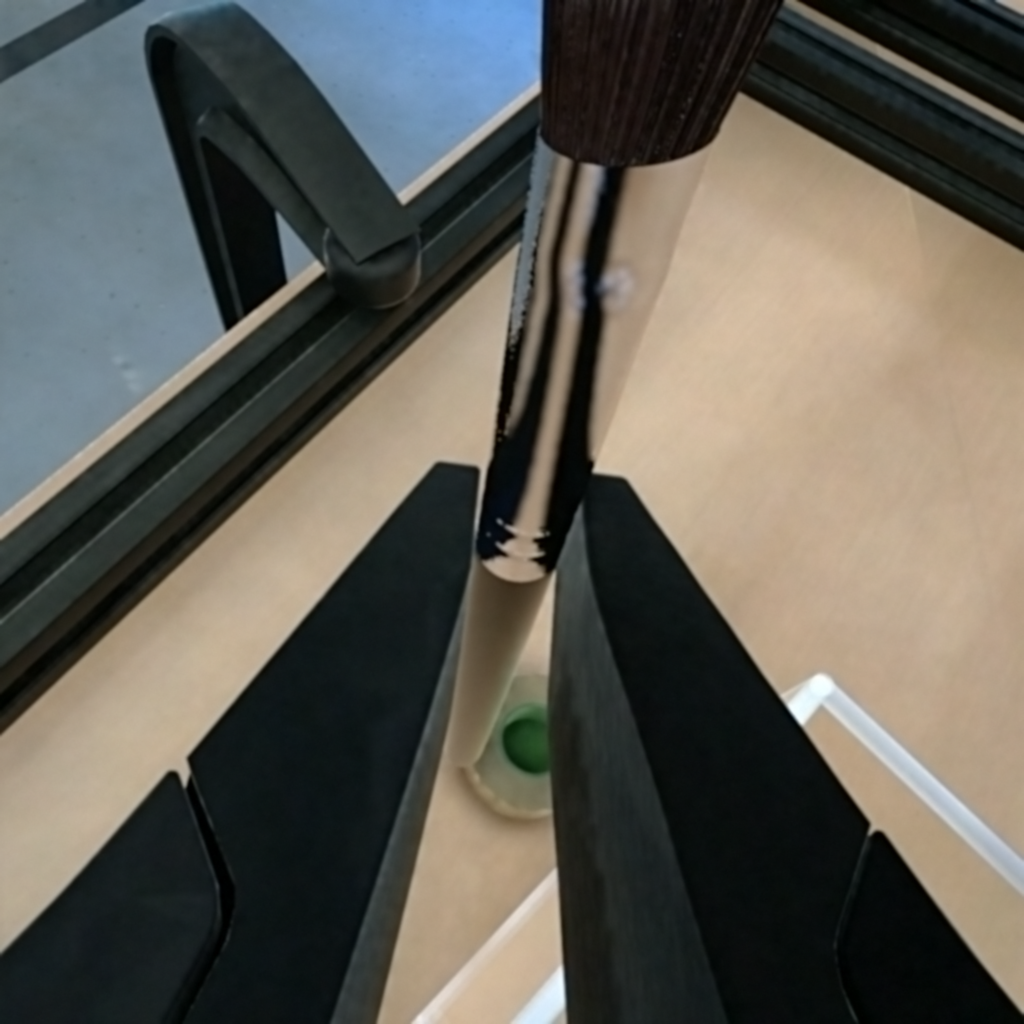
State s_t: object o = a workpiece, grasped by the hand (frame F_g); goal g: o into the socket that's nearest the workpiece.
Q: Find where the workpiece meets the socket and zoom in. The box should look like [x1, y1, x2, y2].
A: [300, 630, 630, 960]
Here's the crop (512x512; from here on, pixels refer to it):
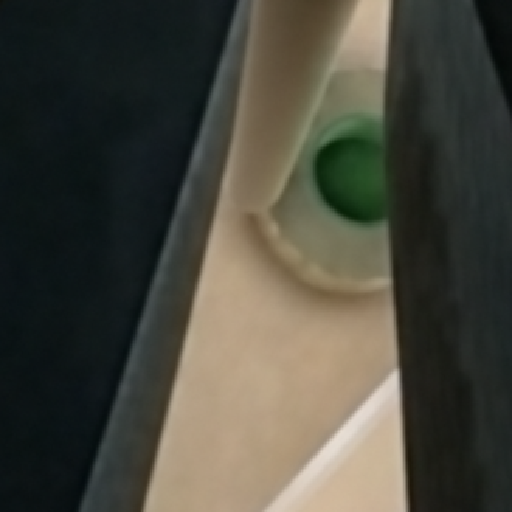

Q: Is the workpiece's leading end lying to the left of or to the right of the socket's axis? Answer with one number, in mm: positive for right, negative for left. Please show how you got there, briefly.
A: Leading end at (252, 185), socket at (364, 169)
Gap along the axis ≈ 4.0 mm
Pushed straight in, it lands at (249, 191)
Its miss has a component of 114.4 px left
Scale that way ≈ 8.38 px/mm
Offset = 114.4 / 8.38 = 13.7 mm
Answer: -13.7

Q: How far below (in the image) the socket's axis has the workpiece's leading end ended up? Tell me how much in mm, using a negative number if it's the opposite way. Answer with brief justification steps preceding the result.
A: Leading end at (252, 185), socket at (364, 169)
Gap along the axis ≈ 4.0 mm
Pushed straight in, it lands at (249, 191)
Its miss has a component of 24.3 px toward the bottom of the picture
Scale that way ≈ 8.63 px/mm
Offset = 24.3 / 8.63 = 2.8 mm
Answer: 2.8

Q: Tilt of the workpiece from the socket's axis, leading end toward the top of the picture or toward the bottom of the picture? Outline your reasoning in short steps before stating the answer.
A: Leading end at (252, 185)
50 mm back along its center line: (289, 52)
If it were straight, that would be at (293, 70)
The difference has a component of 18.1 px toward the top of the picture
At about 12.31 px/mm, that's 18.1 / 12.31 = 1.5 mm
Its back end leans asin(1.5 / 50) = 2° that way, so its leading end points toward the bottom of the picture
Answer: down

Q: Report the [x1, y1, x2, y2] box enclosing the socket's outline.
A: [313, 118, 414, 222]

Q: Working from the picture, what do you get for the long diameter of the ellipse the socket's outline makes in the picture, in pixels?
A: 105 px

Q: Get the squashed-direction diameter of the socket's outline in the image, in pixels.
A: 100 px

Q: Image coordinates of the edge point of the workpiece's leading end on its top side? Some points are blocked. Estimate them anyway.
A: (252, 156)

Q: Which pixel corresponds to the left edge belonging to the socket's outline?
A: (313, 168)

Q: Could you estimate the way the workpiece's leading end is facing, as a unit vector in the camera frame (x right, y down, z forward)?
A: [-0.11, 0.47, 0.88]

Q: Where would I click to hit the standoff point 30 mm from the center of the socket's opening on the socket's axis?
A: (408, 111)

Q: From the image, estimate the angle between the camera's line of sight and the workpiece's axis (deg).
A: 12°

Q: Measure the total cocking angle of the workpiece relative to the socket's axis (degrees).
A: 2°
